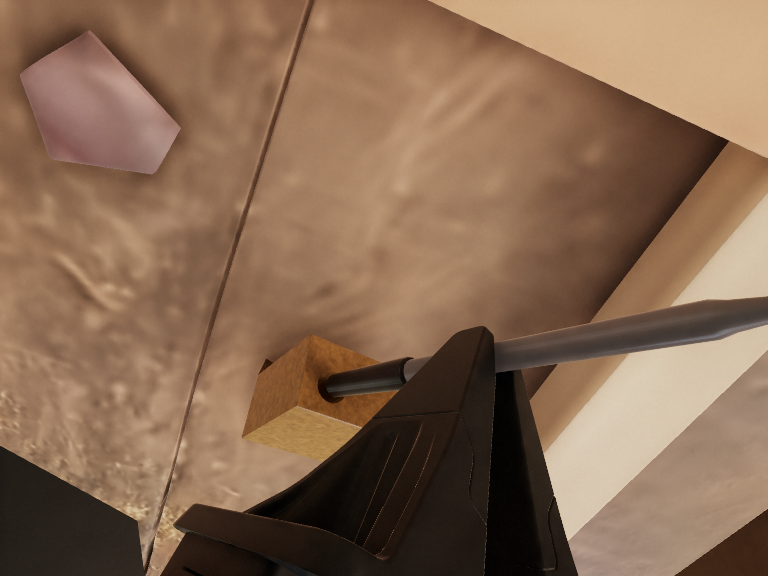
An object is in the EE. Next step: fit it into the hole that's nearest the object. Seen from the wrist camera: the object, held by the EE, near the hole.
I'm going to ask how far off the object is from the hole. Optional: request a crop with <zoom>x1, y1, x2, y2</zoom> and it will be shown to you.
<zoom>280, 300, 390, 410</zoom>
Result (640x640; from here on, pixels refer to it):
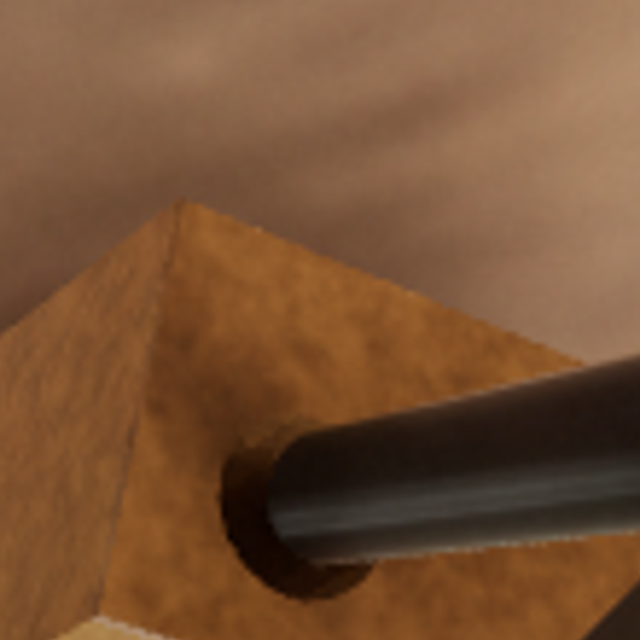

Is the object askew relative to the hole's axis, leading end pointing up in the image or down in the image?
up

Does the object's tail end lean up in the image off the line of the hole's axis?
no

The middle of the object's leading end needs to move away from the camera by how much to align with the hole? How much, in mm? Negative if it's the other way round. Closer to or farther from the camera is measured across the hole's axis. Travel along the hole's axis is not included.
0.4
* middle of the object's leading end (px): [310, 500]
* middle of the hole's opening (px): [303, 507]
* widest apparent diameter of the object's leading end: 135 px
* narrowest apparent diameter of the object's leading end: 110 px
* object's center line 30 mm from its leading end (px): [609, 448]
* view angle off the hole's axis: 34°
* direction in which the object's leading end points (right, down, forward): [-0.63, 0.24, 0.74]
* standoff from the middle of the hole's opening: 1.6 mm
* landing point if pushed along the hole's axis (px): [297, 507]
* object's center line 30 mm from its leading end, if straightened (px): [579, 344]
